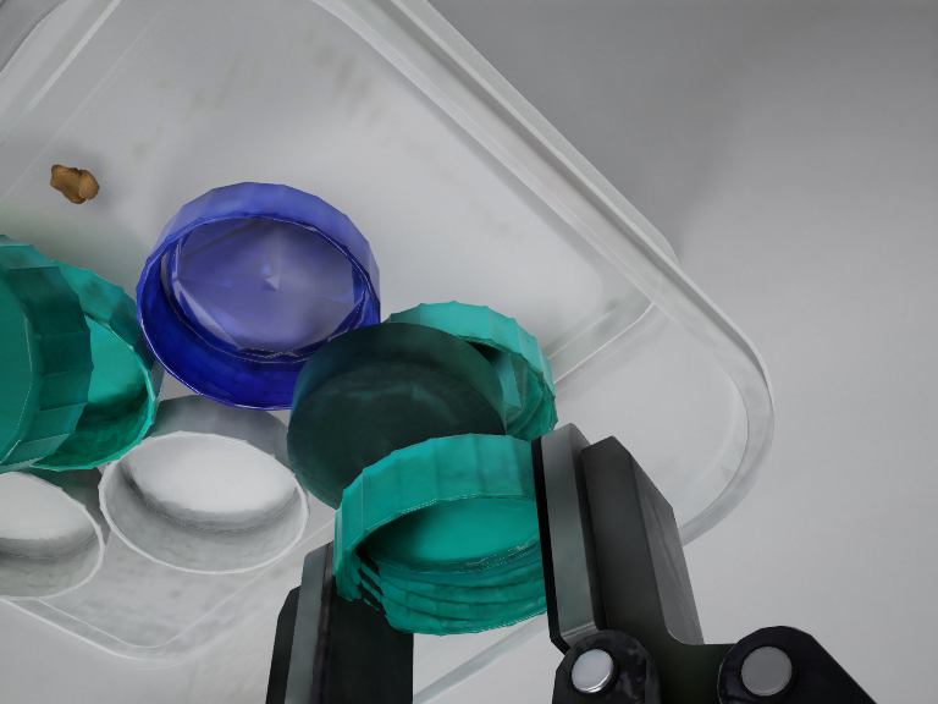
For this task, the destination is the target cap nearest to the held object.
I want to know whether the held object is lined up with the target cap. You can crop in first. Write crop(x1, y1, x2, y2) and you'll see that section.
crop(220, 124, 800, 704)
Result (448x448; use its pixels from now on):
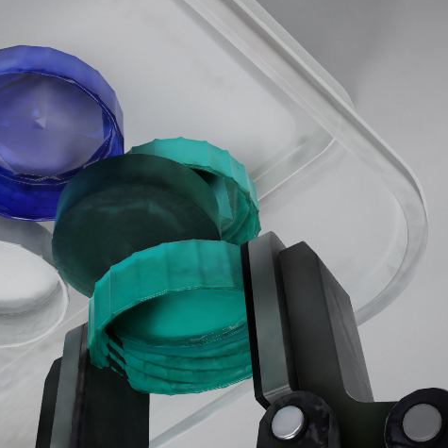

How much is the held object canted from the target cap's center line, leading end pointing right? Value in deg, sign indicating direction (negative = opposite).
-6

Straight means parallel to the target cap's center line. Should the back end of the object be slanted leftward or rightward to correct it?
It should be slanted leftward.

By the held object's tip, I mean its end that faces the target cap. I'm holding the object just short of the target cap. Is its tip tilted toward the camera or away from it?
Toward the camera.
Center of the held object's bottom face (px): [185, 295]
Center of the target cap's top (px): [137, 252]
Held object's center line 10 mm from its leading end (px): [190, 337]
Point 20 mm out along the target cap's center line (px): [133, 321]
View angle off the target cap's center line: 43 degrees
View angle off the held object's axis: 56 degrees
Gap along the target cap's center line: 13.3 mm
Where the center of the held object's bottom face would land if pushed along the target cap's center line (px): [184, 251]
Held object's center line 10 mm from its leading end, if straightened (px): [186, 332]
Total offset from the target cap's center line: 10.4 mm
